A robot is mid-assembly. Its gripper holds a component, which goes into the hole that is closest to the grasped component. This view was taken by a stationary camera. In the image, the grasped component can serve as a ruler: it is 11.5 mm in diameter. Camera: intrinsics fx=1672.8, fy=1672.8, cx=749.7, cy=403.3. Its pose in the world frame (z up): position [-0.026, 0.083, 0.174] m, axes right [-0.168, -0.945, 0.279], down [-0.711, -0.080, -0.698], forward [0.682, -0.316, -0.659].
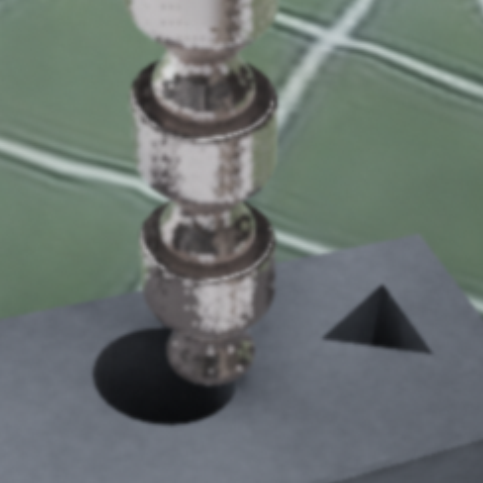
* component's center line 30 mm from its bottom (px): (204, 108)
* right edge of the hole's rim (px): (238, 380)

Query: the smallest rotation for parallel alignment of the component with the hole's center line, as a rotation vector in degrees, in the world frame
[4, 3, 0]

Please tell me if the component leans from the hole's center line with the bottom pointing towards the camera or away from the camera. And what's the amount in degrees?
away, 3°
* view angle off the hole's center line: 45°

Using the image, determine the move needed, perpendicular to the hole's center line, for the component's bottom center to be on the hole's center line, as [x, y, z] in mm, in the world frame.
[-0.5, 3.9, 0.0]

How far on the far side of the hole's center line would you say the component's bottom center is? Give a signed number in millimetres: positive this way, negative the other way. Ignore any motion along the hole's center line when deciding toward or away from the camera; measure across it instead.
0
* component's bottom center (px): (211, 356)

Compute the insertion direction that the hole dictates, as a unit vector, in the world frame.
[0.00, 0.00, -1.00]

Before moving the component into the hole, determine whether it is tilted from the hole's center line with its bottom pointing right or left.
right

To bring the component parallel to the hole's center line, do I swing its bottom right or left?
left
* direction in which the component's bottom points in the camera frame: [-0.21, 0.66, 0.72]
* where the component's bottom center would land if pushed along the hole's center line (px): (209, 375)
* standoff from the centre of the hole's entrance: 2 mm
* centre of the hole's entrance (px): (166, 375)
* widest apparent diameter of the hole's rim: 145 px
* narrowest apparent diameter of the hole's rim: 96 px
